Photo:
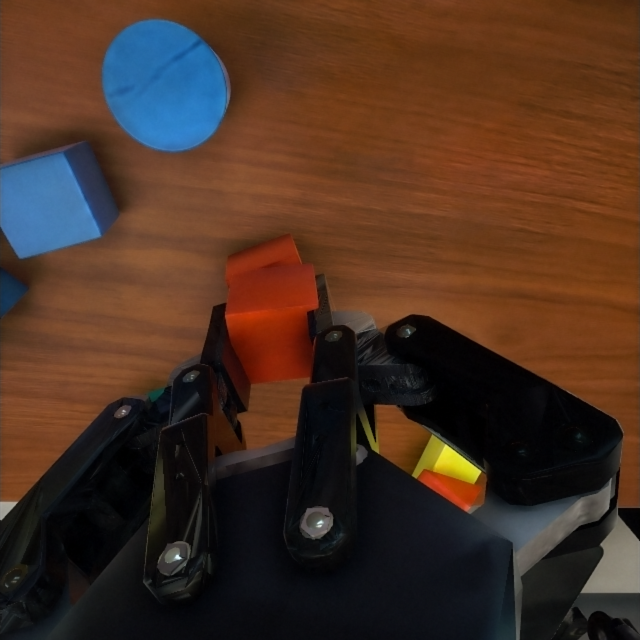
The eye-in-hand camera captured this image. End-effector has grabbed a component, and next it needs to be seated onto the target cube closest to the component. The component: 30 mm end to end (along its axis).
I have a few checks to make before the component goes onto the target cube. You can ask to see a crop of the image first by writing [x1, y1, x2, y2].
[120, 180, 310, 370]
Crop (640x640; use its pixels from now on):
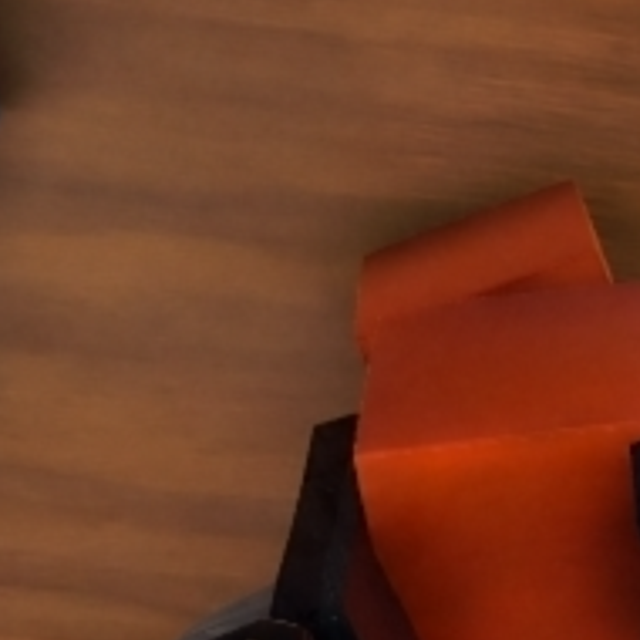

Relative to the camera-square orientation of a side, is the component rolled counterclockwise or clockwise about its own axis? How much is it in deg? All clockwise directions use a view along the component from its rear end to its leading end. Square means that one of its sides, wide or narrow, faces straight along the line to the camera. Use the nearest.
Counterclockwise, 7 degrees

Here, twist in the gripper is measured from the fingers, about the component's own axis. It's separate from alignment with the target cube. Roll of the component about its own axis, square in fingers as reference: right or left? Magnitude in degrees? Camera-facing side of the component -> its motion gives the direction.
Right, 11 degrees

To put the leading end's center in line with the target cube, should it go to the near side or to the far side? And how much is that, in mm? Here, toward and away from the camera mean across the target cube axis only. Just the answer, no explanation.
Far side, 1.3 mm

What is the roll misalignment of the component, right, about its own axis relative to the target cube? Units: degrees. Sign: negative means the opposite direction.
12

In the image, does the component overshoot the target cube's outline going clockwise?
Yes.

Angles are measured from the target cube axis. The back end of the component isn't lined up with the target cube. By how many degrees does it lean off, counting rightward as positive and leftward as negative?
-5°

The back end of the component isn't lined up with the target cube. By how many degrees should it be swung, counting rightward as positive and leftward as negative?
+5°

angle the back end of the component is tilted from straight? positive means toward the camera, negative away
-5°

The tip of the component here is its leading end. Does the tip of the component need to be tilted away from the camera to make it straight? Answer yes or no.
yes
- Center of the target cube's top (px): (522, 408)
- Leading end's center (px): (531, 407)
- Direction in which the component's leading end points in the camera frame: [-0.08, -0.54, 0.84]
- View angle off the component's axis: 30 degrees
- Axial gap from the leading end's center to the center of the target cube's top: 2.8 mm
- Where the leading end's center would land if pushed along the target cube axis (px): (529, 397)
